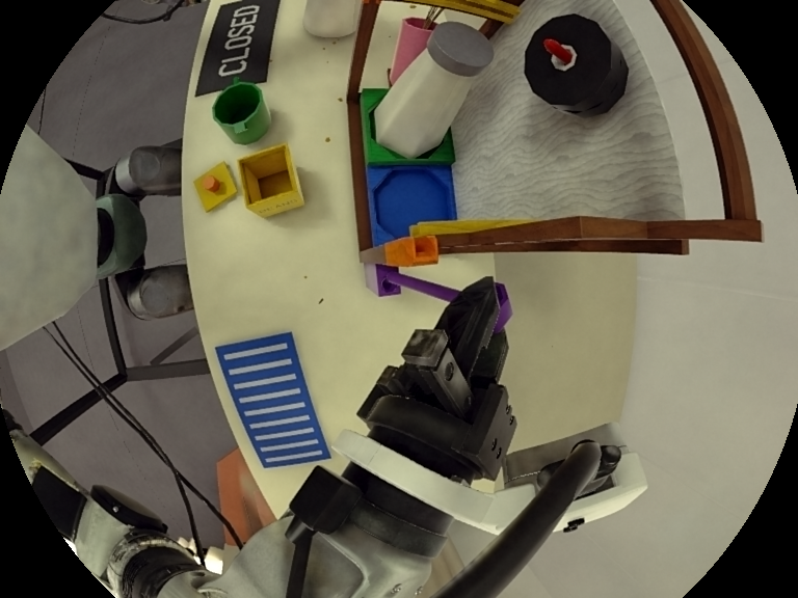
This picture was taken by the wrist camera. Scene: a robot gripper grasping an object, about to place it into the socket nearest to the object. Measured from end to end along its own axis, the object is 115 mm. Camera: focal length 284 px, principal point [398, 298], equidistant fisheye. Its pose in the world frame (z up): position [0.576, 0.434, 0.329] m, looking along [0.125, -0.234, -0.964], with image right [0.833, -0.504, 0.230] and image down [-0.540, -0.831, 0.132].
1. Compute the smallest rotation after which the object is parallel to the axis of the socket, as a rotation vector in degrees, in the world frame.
[-17, -14, 0]
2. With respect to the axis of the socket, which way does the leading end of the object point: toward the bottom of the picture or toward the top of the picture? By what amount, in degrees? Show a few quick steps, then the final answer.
Leading end at [390, 276]
50 mm back along its center line: [428, 288]
If it were straight, that would be at [405, 280]
The difference has a component of 8.6 px toward the bottom of the picture
At about 1.46 px/mm, that's 8.6 / 1.46 = 5.9 mm
Its back end leans asin(5.9 / 50) = 7° that way, so its leading end points toward the top of the picture
Final answer: Up, 7 degrees
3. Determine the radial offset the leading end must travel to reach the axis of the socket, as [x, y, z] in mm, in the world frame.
[-3.8, -5.9, 0.0]
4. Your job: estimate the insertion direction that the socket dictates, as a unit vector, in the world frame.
[0.00, 0.00, -1.00]
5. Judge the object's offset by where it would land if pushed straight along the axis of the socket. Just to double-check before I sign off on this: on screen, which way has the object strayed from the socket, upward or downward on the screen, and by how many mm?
Upward, 7.0 mm
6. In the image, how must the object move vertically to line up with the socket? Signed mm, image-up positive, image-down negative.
-7.0 mm
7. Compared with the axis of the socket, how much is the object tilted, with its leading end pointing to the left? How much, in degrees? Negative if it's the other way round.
21
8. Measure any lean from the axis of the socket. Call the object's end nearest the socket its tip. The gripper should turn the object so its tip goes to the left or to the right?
So the tip goes to the right.
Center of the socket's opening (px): [389, 284]
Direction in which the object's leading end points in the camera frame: [-0.56, -0.23, 0.80]
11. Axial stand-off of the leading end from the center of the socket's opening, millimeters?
Can't tell exactly from nearly end-on: probably 0 to 14 mm. A look from the side would help.
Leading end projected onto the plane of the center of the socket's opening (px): [389, 276]
